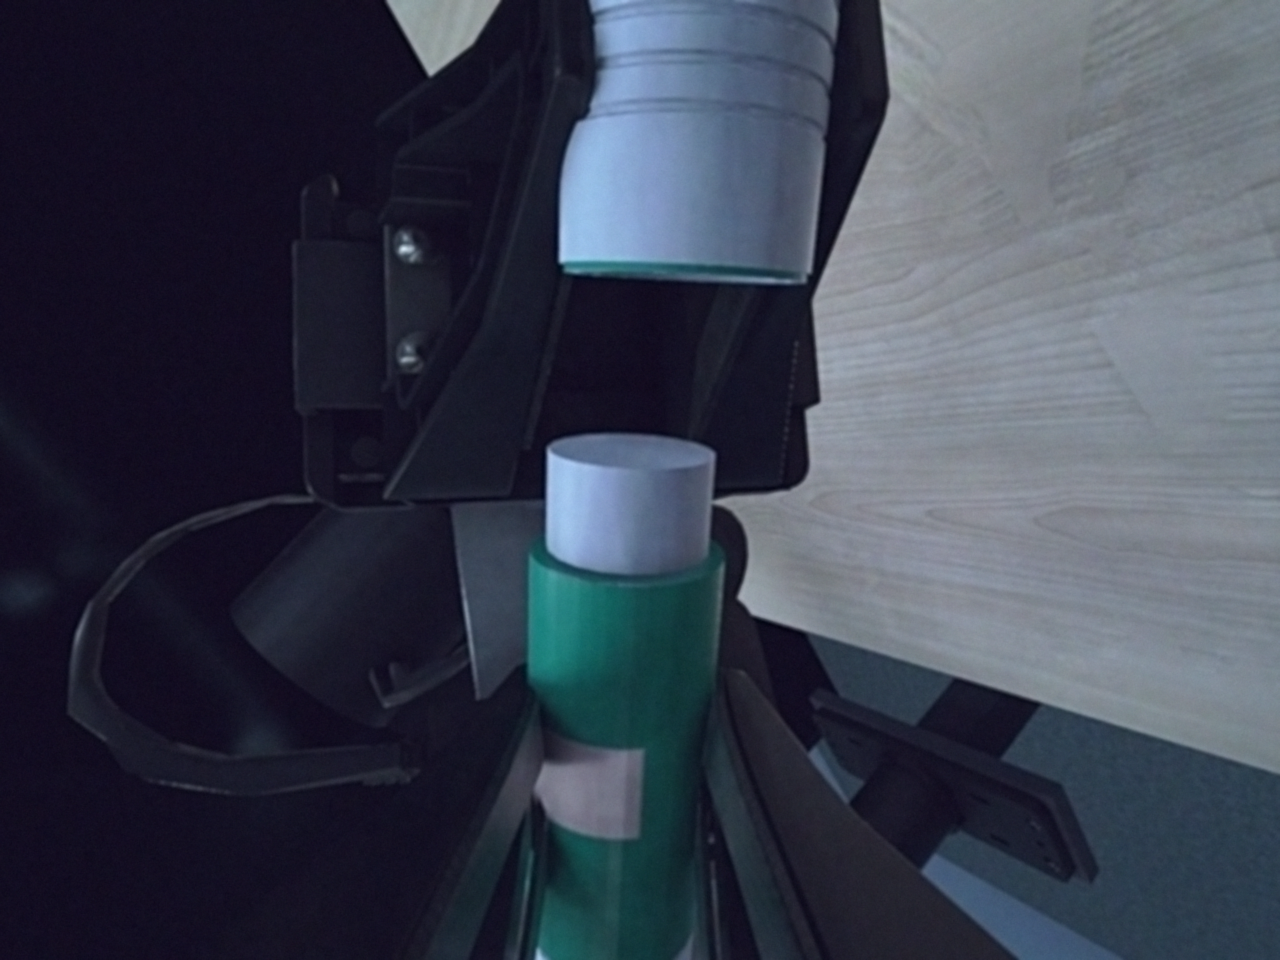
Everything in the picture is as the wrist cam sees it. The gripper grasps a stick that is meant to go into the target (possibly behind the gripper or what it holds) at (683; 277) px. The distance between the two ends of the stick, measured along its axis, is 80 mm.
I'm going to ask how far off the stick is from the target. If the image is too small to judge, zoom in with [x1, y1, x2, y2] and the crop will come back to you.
[160, 160, 950, 950]
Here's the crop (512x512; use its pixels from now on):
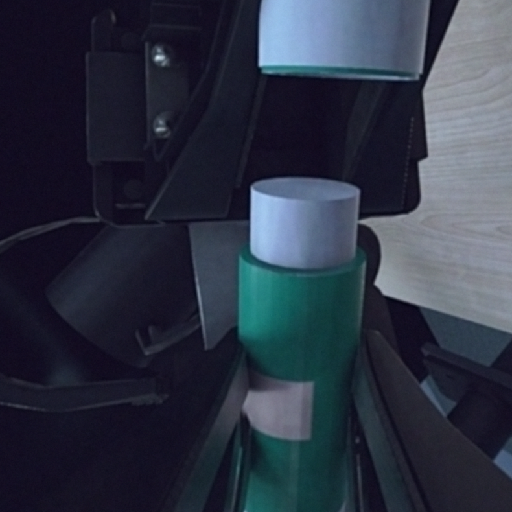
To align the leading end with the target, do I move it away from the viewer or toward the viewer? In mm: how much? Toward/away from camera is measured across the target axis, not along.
Hard to tell from this view: probably between 15.0 mm toward and 1.0 mm away. A closer look or another angle would help.
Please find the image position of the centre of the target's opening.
(339, 75)
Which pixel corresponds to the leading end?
(305, 187)
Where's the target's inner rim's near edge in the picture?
(342, 73)
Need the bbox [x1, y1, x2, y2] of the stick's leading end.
[251, 177, 359, 200]
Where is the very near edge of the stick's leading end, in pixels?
(303, 200)
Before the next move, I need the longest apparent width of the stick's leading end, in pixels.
108 px
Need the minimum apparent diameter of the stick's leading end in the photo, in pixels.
22 px
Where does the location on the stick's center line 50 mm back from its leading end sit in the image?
(295, 420)
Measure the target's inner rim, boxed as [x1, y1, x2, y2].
[270, 71, 408, 79]
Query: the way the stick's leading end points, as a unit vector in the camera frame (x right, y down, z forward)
[0.05, -0.97, -0.24]
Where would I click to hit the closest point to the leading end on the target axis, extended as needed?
(332, 200)
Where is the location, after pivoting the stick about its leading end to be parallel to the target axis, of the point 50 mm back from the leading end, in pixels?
(295, 420)
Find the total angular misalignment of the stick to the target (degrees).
0°
